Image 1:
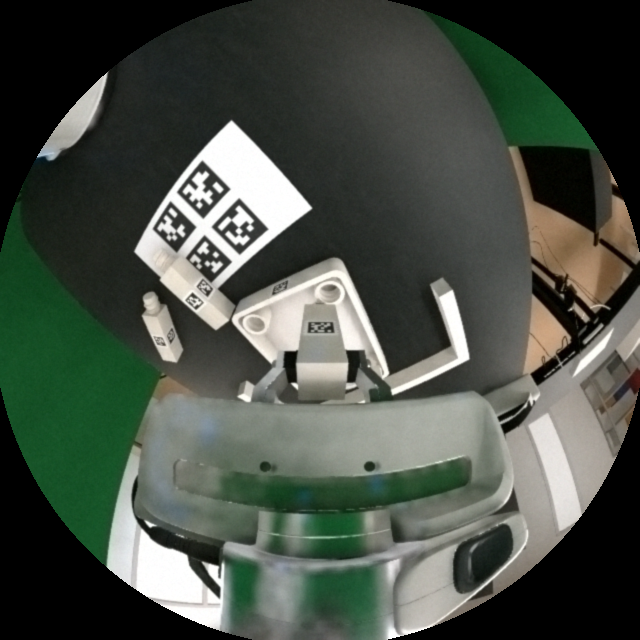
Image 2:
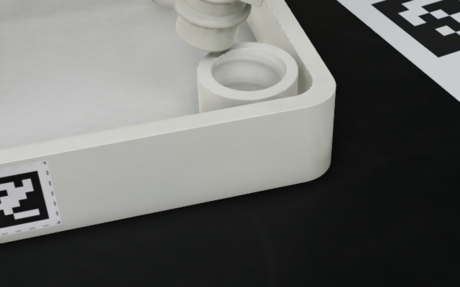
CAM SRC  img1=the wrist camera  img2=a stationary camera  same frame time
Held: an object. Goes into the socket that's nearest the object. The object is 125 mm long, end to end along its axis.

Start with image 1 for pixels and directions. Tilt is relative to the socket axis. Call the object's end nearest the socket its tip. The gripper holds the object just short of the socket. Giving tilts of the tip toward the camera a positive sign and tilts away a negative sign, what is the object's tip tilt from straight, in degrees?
-16°
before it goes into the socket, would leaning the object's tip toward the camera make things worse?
no
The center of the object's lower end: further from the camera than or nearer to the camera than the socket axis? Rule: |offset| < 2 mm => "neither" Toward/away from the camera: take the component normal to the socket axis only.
Further
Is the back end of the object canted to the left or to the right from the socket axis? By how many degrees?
Right, 1°
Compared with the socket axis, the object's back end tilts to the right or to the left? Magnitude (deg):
Right, 1°
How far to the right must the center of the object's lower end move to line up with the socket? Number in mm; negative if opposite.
+12
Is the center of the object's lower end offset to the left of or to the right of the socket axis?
Left
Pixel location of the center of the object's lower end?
(319, 309)
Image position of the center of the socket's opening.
(329, 293)
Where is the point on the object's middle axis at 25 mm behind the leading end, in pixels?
(319, 317)
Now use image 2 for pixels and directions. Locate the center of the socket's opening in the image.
(248, 69)
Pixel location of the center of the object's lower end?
(204, 34)
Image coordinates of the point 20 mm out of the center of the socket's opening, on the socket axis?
(247, 15)
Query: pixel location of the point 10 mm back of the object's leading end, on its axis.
(211, 10)
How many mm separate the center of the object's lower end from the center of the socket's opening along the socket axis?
5 mm
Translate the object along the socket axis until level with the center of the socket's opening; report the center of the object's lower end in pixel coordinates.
(205, 47)
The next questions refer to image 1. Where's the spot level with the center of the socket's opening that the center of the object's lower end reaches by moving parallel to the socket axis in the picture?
(319, 306)
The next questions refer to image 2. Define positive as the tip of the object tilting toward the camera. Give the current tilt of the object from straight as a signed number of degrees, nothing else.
-4
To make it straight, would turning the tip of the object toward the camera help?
Yes
